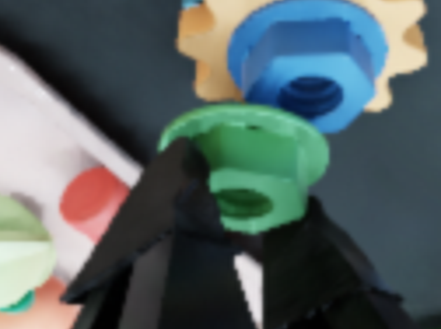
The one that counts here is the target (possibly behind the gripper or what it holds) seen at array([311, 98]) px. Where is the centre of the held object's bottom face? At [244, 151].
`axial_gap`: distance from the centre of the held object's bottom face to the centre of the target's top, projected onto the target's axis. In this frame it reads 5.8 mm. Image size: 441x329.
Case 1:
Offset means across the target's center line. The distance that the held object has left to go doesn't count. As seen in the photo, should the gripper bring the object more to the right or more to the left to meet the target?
It should bring it more to the right.
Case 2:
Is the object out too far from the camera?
Yes
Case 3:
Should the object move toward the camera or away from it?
toward
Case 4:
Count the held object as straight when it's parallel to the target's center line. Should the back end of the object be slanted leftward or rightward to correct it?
It should be slanted rightward.
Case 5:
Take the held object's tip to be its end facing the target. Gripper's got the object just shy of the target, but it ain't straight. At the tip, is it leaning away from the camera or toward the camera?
Toward
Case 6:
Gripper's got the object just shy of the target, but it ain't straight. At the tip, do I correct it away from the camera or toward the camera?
Away
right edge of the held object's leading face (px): [328, 151]
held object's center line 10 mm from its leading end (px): [240, 193]
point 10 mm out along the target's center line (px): [313, 137]
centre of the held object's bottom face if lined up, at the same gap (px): [312, 120]
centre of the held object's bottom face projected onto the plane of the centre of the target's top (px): [244, 129]
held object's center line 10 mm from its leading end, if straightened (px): [242, 191]
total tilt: 5 degrees
